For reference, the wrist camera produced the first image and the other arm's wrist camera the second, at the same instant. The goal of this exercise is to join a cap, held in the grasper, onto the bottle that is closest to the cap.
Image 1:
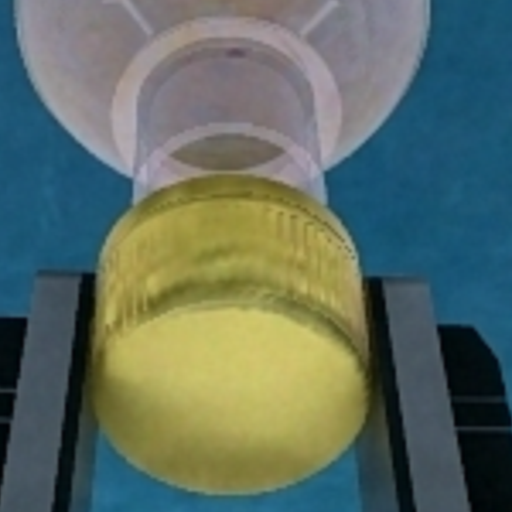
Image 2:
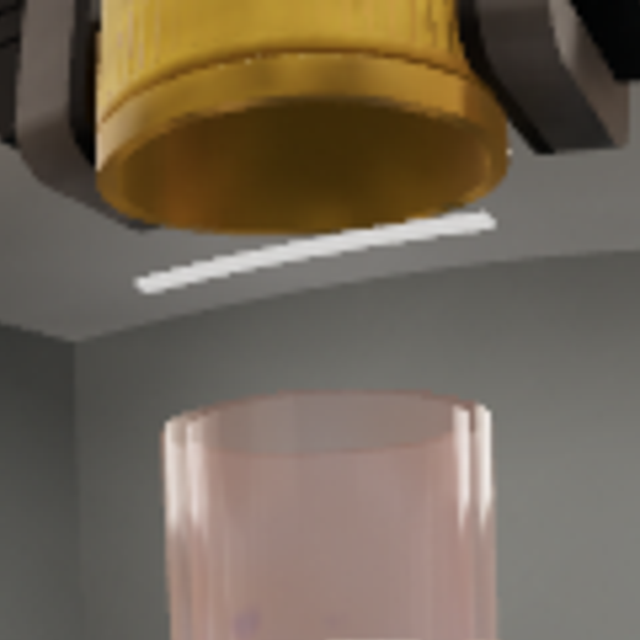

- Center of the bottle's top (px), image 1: (229, 203)
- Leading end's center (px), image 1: (228, 281)
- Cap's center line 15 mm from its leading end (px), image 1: (230, 369)
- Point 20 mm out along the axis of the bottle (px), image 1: (231, 304)
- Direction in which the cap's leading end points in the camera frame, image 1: [0.02, -0.55, 0.83]
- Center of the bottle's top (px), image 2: (326, 423)
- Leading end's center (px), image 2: (303, 173)
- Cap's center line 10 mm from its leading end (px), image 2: (301, 69)
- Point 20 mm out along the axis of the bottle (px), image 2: (322, 200)
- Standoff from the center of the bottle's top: 20.9 mm
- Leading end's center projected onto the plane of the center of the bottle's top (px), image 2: (307, 413)
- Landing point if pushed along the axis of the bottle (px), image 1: (226, 176)
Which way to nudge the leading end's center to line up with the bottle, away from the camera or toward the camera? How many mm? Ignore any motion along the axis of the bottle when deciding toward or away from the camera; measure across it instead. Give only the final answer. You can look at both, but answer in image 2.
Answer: Away, 4.1 mm
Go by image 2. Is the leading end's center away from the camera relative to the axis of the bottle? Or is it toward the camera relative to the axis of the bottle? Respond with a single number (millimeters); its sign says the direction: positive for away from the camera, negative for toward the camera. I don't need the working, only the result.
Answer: -4.1
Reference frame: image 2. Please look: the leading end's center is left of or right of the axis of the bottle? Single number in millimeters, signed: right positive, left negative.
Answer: -1.4
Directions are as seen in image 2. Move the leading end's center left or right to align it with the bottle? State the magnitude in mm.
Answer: Right, 1.4 mm
